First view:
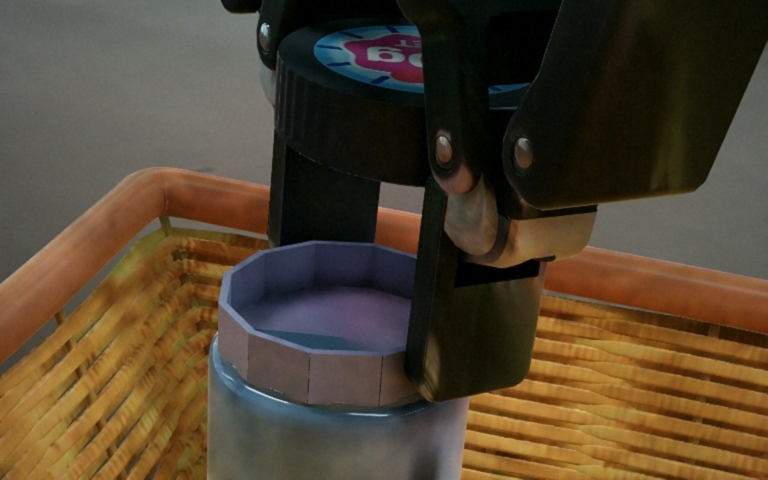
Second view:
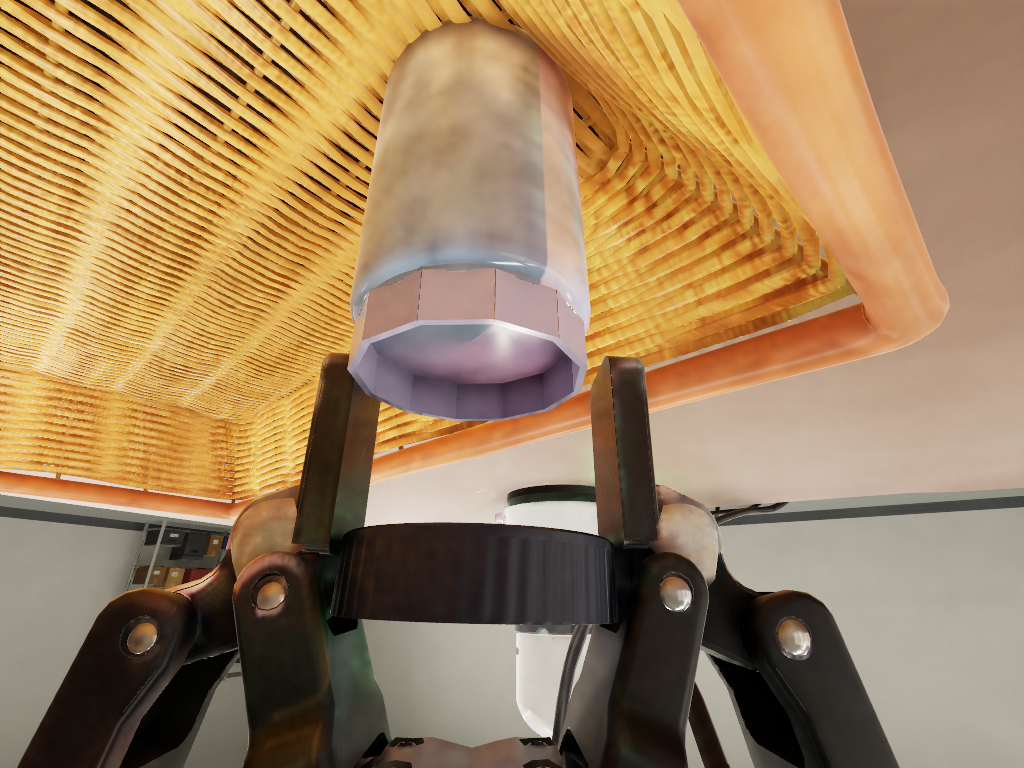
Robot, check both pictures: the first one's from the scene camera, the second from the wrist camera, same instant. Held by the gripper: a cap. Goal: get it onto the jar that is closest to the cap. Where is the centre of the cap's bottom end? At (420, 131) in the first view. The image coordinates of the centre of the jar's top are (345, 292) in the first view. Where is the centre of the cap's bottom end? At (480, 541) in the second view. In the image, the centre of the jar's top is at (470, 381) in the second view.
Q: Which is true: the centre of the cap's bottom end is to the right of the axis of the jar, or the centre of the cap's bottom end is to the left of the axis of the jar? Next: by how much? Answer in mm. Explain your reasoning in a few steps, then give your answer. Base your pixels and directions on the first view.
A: Leading end at (420, 131), jar at (345, 292)
Gap along the axis ≈ 28.2 mm
Pushed straight on, it lands at (407, 274)
Its miss has a component of 60.6 px to the right
Scale that way ≈ 5.44 px/mm
Offset = 60.6 / 5.44 = 11.1 mm
Final answer: 11.1 mm right

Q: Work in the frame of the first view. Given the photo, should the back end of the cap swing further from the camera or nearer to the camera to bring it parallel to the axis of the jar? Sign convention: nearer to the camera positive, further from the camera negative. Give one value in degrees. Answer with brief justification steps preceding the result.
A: If it were straight, the cap would be seen about 71° from end-on
It's seen about 70° from end-on
Its back end leans 71 - 70 = 1° nearer to the camera, so its leading end points further from the camera
Final answer: -1

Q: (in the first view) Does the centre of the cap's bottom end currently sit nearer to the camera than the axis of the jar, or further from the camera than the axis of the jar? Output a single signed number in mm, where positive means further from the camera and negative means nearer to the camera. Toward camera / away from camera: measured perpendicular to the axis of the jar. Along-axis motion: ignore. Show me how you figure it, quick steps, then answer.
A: The first view: leading end at (420, 131), jar at (345, 292)
The second view: leading end at (480, 541), jar at (470, 381)
Let g be the gap along the axis, d the offset away from the first view's camera, and s the offset to the right in the first view
s ≈ 11.1 mm
In the first view it looks 29.3 mm out along the axis: 0.89 g + 0.46 d - 0.01 s = 29.3
In the second view it looks 3.3 mm across the axis (right is positive): 0.89 d - 0.46 s = 3.3
Solving: g = 28.2 mm, d = 9.4 mm
Final answer: +9.4

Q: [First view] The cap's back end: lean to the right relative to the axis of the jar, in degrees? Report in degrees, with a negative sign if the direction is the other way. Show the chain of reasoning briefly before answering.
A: Leading end at (420, 131)
10 mm back along its center line: (425, 77)
If it were straight, that would be at (425, 77)
The difference has a component of 0.7 px to the right
At about 5.75 px/mm, that's 0.7 / 5.75 = 0.1 mm
Its back end leans asin(0.1 / 10) = 1° that way, so its leading end points to the left
Final answer: +1

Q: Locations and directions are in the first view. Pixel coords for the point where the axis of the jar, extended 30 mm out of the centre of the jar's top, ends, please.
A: (355, 134)

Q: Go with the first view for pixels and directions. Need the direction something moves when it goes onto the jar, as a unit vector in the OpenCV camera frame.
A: [-0.07, 0.91, 0.41]

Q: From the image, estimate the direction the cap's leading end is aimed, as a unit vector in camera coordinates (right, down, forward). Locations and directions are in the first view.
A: [-0.09, 0.90, 0.43]

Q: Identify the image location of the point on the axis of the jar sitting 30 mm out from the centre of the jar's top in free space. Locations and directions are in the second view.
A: (463, 543)

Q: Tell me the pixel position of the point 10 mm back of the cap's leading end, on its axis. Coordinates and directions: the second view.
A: (477, 596)

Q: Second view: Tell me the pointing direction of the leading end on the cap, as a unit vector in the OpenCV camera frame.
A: [0.02, -0.91, 0.42]

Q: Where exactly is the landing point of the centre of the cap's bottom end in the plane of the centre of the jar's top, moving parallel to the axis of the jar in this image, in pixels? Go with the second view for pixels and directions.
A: (484, 409)
